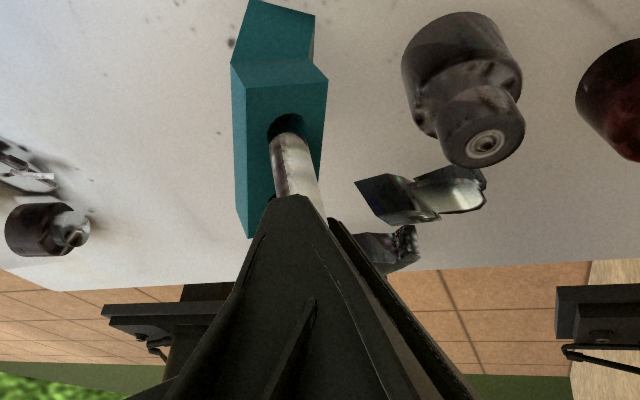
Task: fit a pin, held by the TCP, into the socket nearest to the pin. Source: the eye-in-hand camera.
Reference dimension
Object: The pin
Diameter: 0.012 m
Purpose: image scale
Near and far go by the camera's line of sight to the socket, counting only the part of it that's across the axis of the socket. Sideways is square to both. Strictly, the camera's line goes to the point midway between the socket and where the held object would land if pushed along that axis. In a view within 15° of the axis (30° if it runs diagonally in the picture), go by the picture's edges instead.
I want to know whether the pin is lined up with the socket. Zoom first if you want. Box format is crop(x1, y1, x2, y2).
crop(250, 80, 400, 230)
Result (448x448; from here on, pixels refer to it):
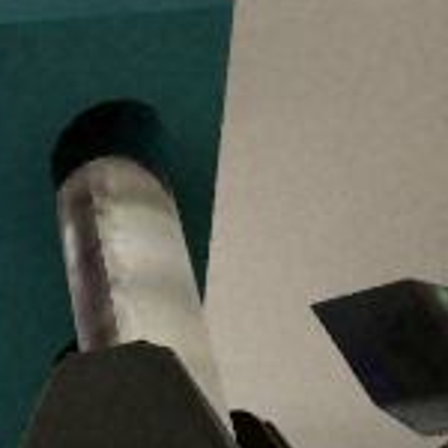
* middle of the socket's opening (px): (114,159)
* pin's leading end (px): (112,191)
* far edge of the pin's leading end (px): (136,227)
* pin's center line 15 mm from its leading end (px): (134,293)
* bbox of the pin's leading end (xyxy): [55, 147, 169, 233]
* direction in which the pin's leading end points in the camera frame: [-0.19, -0.74, 0.64]
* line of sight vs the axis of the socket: 35°
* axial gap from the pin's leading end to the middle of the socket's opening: 3 mm
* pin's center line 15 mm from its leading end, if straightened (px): (161,270)
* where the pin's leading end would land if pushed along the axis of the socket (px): (104,179)
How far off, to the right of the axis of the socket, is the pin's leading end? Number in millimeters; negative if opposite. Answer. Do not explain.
-2
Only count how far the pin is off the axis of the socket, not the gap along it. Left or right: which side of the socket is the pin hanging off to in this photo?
left
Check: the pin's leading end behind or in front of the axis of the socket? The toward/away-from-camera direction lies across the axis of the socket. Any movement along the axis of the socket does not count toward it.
behind
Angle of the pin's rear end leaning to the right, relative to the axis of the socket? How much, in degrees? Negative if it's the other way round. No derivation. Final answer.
-13
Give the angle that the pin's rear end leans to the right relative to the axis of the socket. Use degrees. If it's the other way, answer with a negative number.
-13
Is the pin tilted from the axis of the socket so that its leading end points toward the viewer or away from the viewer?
toward
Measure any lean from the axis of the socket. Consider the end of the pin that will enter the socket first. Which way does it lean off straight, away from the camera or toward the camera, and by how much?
Toward the camera, 4°
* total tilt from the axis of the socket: 14°
